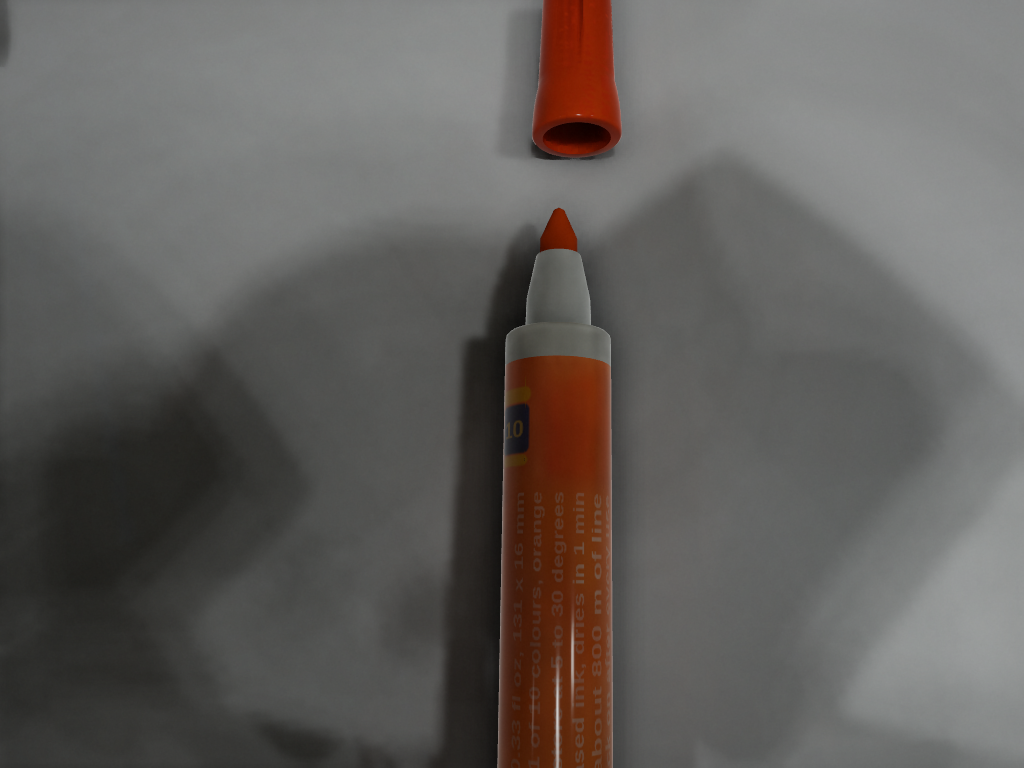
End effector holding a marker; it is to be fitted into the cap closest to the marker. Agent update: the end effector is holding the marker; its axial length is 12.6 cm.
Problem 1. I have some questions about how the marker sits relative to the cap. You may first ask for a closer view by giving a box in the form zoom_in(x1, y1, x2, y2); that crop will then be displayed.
zoom_in(460, 30, 780, 350)
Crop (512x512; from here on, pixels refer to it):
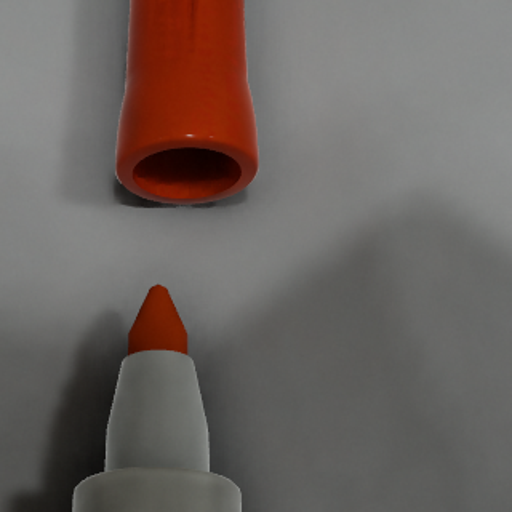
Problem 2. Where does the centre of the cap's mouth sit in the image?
[186, 174]
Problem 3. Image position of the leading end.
[158, 284]
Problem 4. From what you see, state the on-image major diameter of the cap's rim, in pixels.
109
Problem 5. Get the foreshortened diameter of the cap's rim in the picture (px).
50
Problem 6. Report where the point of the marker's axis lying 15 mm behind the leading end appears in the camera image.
[157, 424]
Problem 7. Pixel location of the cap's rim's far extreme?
[185, 198]
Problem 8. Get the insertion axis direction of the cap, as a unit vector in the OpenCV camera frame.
[0.02, -0.99, 0.16]
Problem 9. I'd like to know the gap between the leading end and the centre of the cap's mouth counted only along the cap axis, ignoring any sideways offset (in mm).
11.9
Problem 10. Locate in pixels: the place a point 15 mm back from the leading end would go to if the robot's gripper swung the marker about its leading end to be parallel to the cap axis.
[157, 427]
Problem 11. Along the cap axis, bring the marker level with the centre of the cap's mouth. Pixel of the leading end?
[159, 173]
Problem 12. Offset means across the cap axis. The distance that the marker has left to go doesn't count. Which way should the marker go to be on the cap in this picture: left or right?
right
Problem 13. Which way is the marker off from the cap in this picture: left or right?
left
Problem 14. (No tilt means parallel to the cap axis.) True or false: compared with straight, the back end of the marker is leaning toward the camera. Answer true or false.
true
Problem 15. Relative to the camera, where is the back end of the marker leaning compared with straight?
Toward the camera
